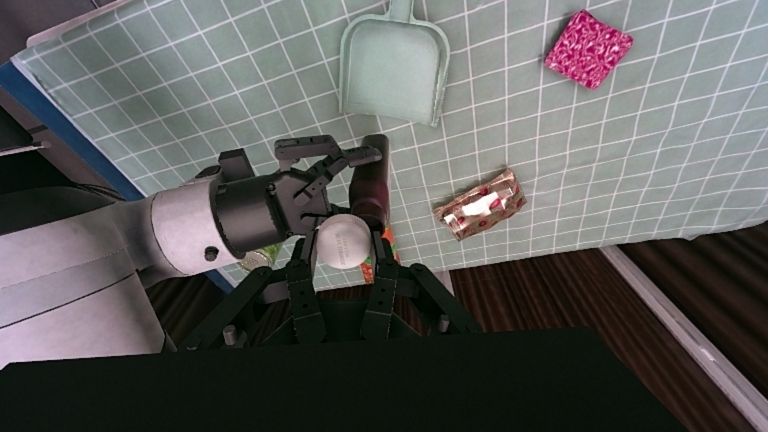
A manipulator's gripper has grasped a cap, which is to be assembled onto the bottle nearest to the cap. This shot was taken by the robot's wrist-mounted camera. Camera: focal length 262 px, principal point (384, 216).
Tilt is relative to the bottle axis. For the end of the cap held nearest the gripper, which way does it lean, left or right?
right
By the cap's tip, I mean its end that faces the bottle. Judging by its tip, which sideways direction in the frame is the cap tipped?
Left
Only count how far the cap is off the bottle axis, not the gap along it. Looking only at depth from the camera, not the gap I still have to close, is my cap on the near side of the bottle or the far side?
It's on the near side.
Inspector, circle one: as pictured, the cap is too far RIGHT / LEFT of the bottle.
Left
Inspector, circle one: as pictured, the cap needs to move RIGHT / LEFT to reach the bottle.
Right
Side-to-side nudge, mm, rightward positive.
17.7 mm
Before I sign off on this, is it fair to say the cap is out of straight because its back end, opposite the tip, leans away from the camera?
No
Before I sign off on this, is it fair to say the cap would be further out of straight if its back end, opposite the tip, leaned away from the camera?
No
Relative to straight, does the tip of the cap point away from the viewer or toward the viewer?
away
